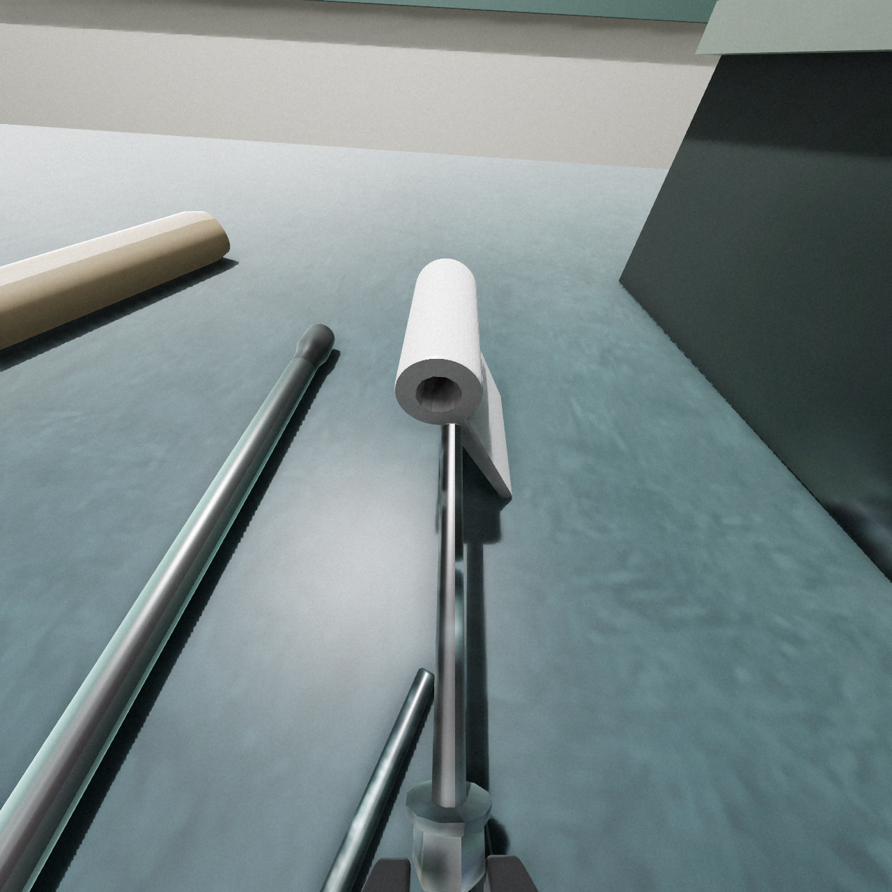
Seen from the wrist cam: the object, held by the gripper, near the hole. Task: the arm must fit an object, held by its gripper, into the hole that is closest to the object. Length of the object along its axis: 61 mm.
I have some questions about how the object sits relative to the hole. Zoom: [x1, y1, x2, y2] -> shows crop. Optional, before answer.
[340, 300, 610, 570]
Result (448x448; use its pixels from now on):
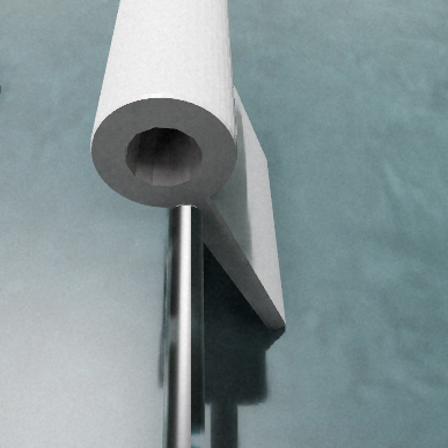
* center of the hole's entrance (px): [163, 158]
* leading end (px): [185, 211]
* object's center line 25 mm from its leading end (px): [183, 417]
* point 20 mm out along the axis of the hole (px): [154, 294]
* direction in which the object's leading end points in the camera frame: [0.02, -0.87, 0.48]
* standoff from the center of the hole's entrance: 4 mm
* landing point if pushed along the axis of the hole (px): [186, 187]
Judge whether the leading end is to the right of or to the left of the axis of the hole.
right
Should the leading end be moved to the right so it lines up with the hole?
no
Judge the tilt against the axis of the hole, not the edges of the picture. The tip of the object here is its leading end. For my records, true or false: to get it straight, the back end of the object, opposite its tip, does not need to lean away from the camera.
True
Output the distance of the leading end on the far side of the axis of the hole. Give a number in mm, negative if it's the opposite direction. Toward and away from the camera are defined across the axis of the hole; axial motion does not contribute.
5
